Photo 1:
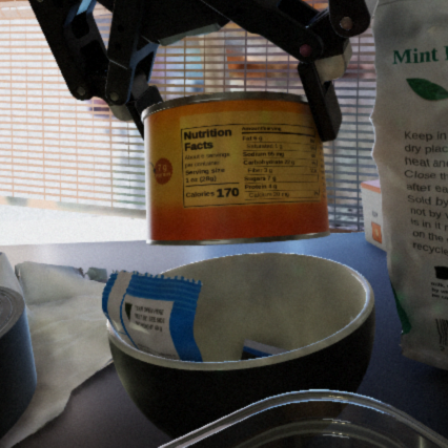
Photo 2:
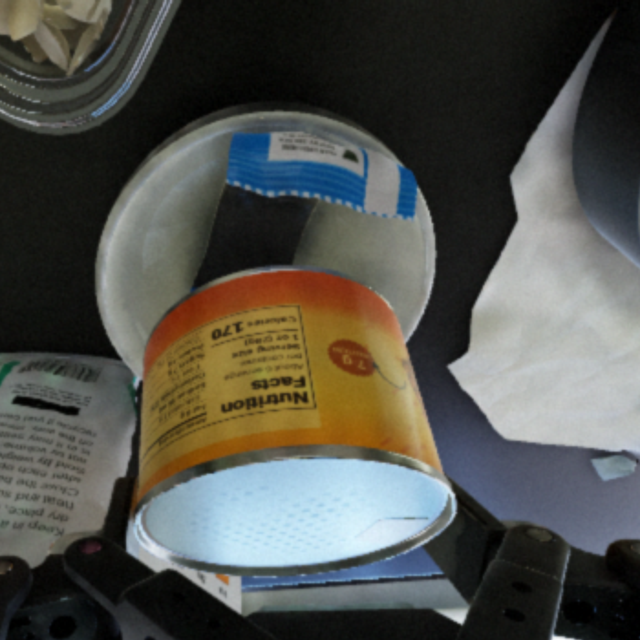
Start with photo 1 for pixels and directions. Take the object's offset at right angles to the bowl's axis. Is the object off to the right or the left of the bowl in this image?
The right

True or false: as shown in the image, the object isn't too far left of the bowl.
True

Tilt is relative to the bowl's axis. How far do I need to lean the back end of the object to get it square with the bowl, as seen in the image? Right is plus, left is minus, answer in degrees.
-4°

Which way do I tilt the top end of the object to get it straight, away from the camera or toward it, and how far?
Toward the camera, 13 degrees

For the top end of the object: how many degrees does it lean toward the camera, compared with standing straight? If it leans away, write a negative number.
-13°

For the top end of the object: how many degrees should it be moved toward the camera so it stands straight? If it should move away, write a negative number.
+13°

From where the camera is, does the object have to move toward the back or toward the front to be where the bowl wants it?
front

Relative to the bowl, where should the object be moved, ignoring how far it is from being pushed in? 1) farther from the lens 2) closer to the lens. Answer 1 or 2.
2

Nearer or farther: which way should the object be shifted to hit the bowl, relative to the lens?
Nearer
